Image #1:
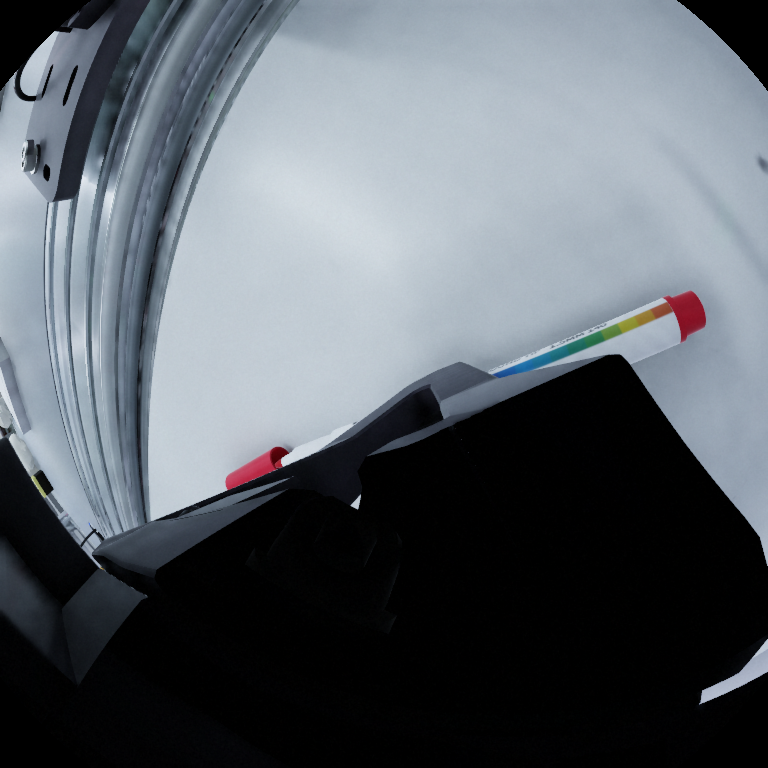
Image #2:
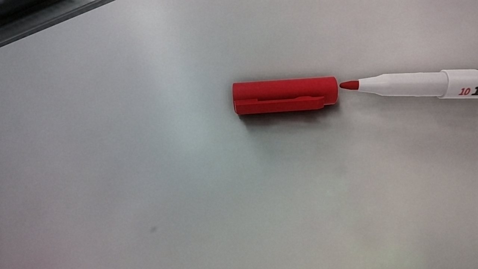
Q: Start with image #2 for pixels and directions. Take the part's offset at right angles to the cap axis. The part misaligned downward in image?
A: No

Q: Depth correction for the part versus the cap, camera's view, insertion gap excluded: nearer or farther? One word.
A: farther

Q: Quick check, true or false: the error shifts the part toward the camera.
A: True

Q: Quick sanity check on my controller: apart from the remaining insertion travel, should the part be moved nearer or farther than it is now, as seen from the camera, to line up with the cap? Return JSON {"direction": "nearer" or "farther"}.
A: {"direction": "farther"}

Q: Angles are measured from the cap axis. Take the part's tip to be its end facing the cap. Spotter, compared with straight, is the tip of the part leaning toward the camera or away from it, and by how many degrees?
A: Away from the camera, 6°

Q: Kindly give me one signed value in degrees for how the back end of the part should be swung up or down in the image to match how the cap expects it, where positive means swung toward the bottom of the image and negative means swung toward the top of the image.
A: -4°

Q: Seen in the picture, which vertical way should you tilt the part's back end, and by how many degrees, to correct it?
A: Up, 4°
